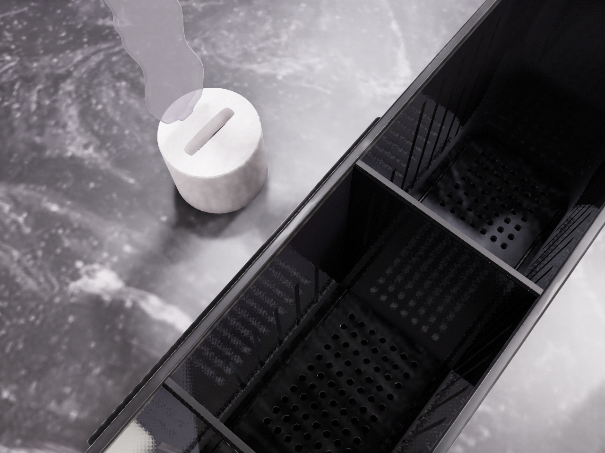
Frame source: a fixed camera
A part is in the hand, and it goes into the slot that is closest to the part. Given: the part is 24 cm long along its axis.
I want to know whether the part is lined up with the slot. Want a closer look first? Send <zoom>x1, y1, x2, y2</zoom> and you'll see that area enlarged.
<zoom>90, 20, 310, 240</zoom>
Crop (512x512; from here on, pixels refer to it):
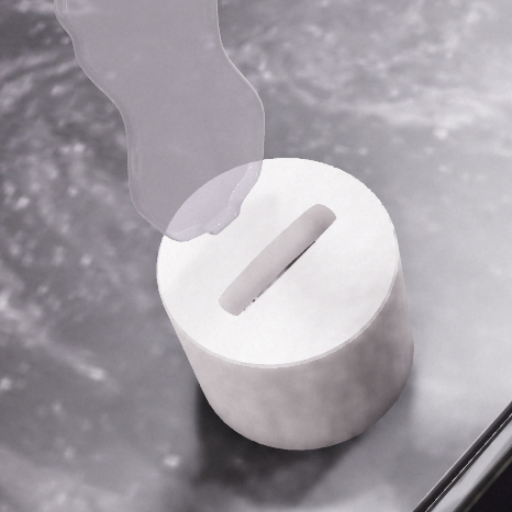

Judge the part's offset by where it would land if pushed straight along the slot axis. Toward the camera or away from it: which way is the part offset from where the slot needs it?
Away

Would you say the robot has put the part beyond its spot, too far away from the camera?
Yes

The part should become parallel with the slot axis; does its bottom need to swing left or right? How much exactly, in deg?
Left, 1.5 degrees

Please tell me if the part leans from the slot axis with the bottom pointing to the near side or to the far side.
Near side

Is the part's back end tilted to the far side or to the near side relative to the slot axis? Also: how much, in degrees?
Far side, 11.2 degrees

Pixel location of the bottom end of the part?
(224, 225)

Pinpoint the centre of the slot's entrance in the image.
(277, 258)

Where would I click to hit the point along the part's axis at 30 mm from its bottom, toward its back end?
(174, 96)

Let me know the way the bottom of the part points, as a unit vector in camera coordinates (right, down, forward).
[0.12, 0.54, 0.83]

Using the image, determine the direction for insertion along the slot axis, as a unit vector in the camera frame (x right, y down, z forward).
[0.03, 0.39, 0.92]

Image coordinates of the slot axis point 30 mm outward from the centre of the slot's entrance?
(246, 157)

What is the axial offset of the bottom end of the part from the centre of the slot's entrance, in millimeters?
1.2 mm

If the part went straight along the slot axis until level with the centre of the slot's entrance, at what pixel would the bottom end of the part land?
(225, 229)
